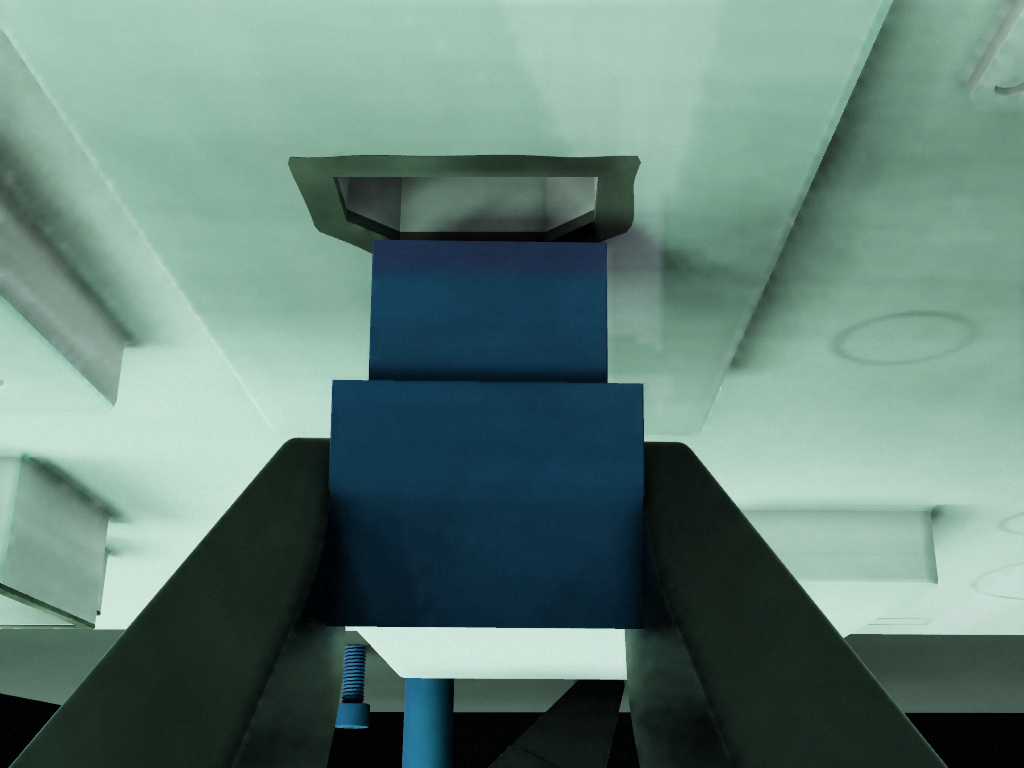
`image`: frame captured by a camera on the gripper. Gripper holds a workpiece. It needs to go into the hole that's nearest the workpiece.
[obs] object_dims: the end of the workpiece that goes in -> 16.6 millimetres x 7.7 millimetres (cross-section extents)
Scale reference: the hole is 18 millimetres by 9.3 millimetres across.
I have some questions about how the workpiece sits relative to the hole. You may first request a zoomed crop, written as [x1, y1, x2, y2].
[170, 150, 770, 750]
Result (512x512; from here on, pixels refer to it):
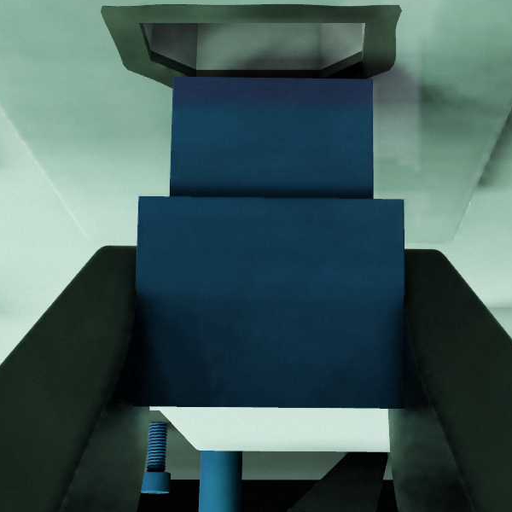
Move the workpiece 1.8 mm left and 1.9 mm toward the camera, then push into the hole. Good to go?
No. Tilt the workpiece's rear end 10 deg toward the camera, pivoting on its leading end. Then make that move, and push it straight in.
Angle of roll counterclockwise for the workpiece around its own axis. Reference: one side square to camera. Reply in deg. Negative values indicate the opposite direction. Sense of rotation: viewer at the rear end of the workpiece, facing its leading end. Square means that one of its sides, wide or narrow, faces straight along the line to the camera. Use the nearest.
0
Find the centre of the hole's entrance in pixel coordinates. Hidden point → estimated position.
[253, 52]
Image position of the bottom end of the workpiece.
[273, 91]
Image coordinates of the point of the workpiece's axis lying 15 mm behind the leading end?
[271, 263]
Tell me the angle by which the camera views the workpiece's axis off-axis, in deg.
73
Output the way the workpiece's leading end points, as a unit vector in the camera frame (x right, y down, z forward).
[0.01, -0.98, 0.18]
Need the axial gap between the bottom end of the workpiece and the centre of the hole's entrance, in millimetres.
2.7
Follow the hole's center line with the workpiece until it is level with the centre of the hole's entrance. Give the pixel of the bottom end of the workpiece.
[273, 63]
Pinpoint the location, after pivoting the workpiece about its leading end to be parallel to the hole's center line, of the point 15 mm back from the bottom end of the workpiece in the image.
[270, 257]
